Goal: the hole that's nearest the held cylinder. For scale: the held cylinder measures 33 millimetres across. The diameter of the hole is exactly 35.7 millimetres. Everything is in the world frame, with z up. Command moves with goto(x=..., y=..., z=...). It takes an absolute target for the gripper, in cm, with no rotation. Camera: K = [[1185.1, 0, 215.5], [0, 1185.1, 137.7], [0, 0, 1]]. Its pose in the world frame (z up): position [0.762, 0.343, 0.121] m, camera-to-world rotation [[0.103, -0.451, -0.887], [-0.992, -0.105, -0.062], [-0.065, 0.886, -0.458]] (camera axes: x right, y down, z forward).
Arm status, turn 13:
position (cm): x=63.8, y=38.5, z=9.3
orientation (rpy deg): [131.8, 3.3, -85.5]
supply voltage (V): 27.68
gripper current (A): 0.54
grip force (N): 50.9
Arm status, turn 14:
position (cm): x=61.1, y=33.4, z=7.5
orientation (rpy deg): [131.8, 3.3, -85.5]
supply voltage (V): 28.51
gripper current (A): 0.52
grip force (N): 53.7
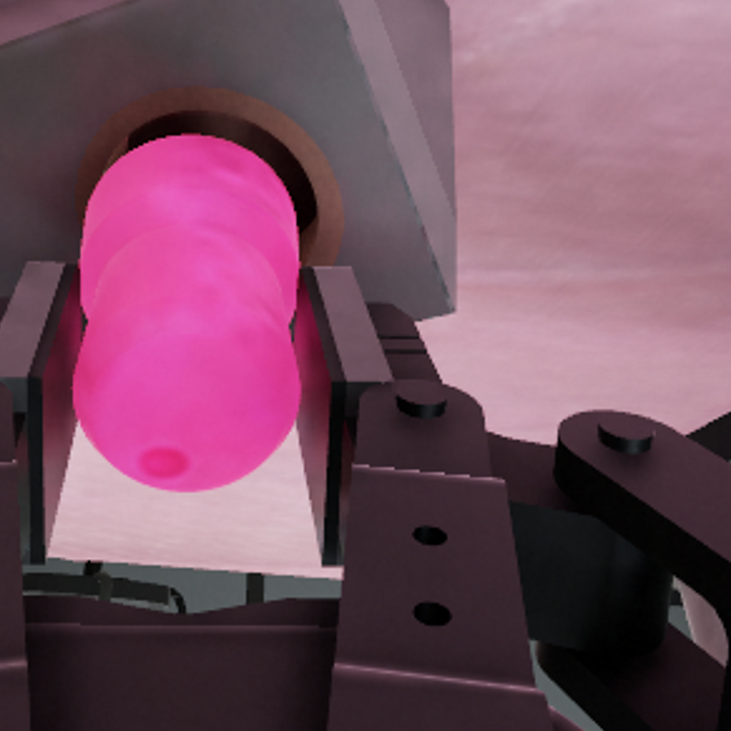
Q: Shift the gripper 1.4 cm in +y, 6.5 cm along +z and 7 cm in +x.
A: goto(x=68.1, y=34.8, z=14.0)
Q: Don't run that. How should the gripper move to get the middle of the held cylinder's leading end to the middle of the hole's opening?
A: goto(x=60.9, y=33.1, z=7.2)
